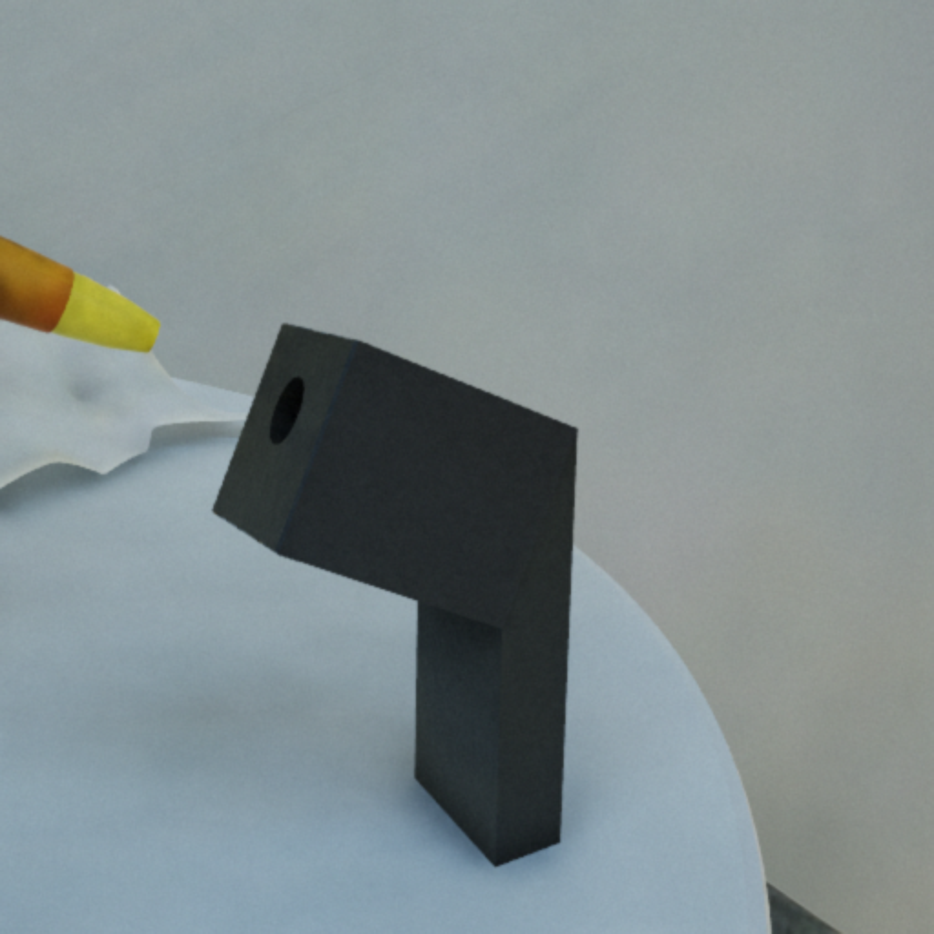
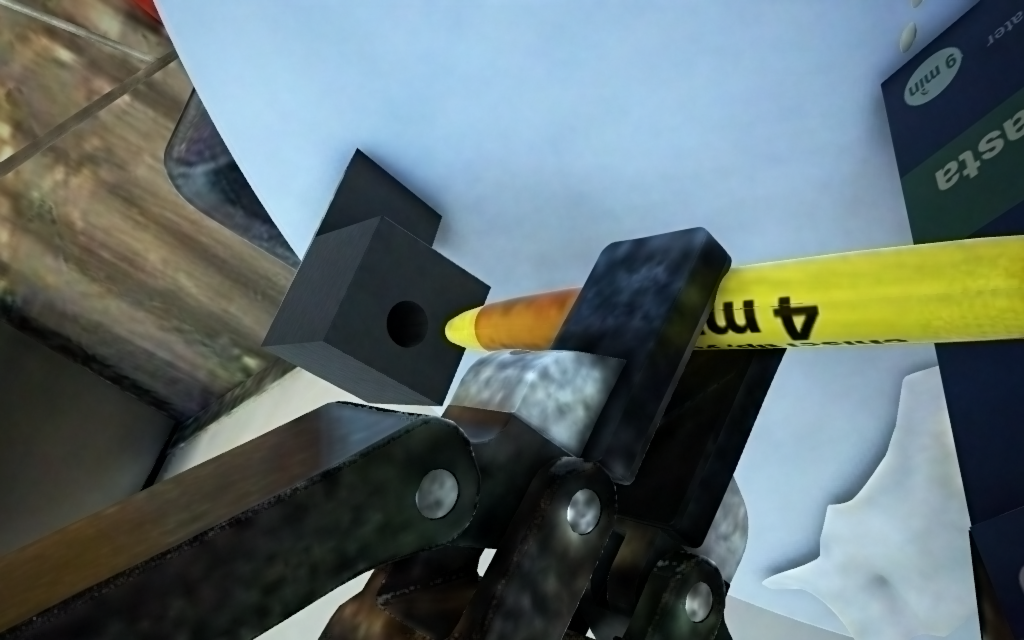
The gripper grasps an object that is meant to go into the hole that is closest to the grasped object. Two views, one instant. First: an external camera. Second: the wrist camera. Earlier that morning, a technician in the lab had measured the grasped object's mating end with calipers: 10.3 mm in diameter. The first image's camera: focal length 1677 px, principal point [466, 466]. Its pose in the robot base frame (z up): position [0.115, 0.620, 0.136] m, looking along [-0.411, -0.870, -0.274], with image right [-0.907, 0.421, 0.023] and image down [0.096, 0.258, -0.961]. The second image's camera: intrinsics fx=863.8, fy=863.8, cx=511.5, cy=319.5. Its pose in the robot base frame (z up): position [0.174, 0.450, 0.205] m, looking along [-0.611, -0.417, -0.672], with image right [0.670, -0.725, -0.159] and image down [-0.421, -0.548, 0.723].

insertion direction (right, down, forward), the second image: [-0.59, 0.06, 0.81]
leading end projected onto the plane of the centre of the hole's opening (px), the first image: [294, 390]
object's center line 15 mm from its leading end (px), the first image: [58, 301]
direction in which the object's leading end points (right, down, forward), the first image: [0.84, 0.32, 0.43]
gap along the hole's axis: 23.1 mm
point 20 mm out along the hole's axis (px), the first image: [166, 365]
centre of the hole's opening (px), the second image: [407, 324]
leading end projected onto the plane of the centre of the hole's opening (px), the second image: [401, 335]
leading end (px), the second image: [454, 331]
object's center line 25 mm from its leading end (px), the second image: [525, 325]
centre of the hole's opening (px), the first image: [286, 410]
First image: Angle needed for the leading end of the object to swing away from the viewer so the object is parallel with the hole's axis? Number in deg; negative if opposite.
0
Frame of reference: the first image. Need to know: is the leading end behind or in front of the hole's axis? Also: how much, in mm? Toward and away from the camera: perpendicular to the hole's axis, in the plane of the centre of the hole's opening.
0.3 mm in front
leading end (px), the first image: [155, 337]
